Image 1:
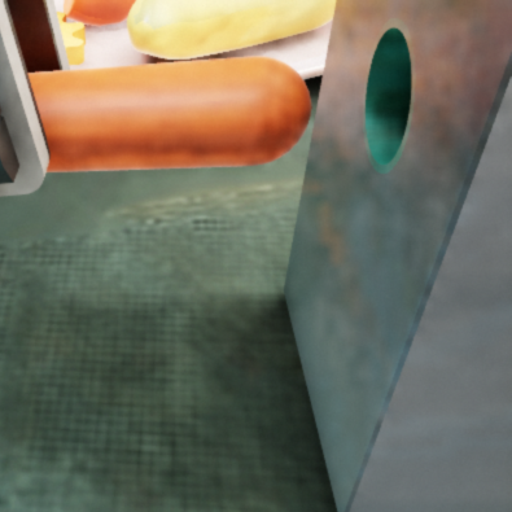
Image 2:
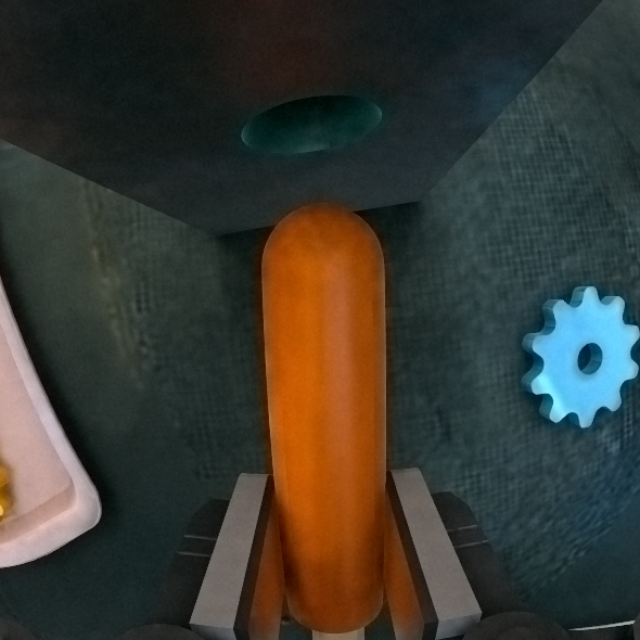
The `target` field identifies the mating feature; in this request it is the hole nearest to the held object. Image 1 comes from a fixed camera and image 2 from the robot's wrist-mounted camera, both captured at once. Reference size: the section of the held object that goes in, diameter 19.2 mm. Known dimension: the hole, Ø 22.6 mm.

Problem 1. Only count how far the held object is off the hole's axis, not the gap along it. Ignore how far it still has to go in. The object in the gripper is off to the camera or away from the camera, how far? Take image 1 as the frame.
Away from the camera, 1.2 mm.
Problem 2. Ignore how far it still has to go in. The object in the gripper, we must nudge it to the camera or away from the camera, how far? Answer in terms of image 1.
To the camera, 1.2 mm.
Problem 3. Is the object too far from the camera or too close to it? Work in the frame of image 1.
Too far from the camera, by 1.2 mm.
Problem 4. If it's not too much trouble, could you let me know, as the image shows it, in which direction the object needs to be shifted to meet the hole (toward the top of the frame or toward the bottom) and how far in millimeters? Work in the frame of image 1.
Toward the top of the frame, 1.1 mm
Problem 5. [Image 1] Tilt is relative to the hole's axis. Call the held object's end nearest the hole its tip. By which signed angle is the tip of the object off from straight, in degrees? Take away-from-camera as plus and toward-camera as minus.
-9.3°
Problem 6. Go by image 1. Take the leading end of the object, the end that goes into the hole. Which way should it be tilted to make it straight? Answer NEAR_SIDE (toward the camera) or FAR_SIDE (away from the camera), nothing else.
FAR_SIDE
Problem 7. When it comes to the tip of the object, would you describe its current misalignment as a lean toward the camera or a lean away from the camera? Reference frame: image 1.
Toward
